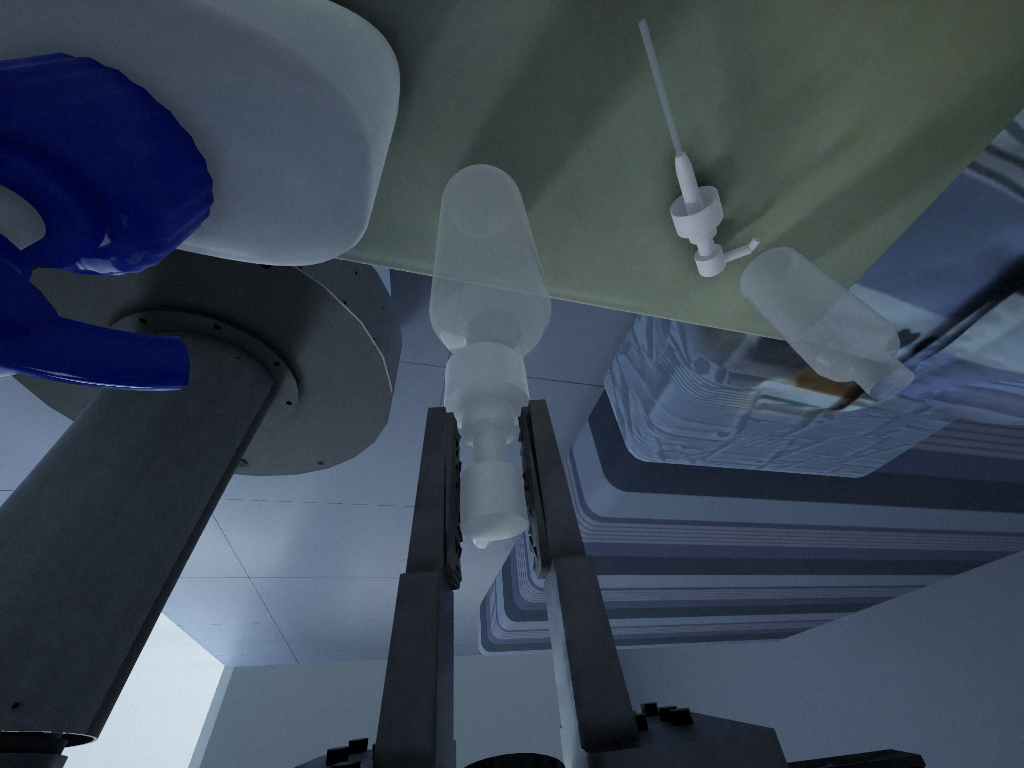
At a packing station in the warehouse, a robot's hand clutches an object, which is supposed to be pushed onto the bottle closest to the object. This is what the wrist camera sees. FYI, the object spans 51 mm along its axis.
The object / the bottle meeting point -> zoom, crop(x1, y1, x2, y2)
crop(260, 260, 630, 630)
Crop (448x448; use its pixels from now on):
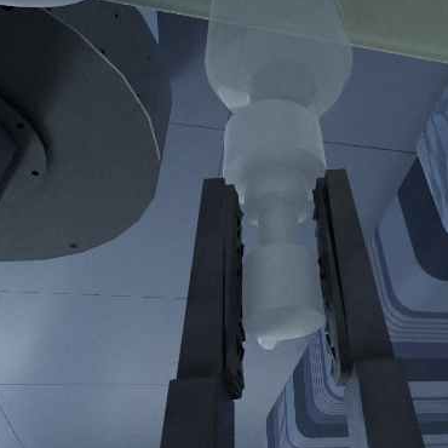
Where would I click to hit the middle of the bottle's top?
[281, 91]
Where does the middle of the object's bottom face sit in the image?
[273, 133]
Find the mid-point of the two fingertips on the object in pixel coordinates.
[276, 196]
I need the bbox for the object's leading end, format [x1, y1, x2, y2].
[224, 98, 320, 163]
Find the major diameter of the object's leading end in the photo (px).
96
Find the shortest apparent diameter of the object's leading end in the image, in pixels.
64
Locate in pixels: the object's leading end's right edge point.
[320, 130]
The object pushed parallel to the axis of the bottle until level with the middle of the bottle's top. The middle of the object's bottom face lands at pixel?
[270, 90]
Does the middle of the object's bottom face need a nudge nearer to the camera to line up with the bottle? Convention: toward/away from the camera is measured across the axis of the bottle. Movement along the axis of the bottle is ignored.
No
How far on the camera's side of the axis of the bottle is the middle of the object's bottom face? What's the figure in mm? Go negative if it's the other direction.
0.7
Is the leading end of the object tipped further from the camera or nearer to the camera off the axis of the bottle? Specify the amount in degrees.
5° nearer
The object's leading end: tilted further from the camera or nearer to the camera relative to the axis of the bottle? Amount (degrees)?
5° nearer
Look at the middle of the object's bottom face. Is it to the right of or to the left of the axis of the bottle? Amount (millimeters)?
3.2 mm left
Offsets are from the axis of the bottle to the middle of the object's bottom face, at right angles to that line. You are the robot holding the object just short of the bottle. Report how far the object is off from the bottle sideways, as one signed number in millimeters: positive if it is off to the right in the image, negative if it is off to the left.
-3.2 mm
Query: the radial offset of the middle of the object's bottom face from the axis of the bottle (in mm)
3.3
